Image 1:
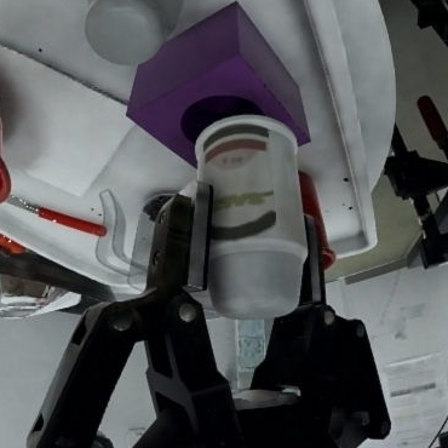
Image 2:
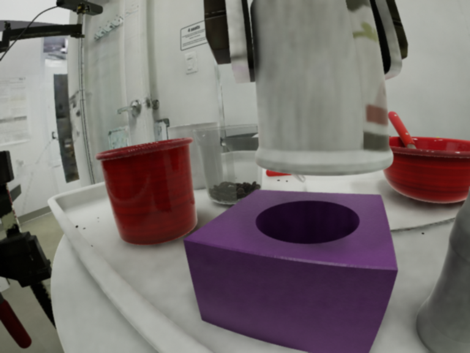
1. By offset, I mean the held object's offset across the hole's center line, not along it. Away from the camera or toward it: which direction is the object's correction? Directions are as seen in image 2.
Away from the camera.
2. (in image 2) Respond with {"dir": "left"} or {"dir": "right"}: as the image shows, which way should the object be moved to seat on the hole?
{"dir": "left"}
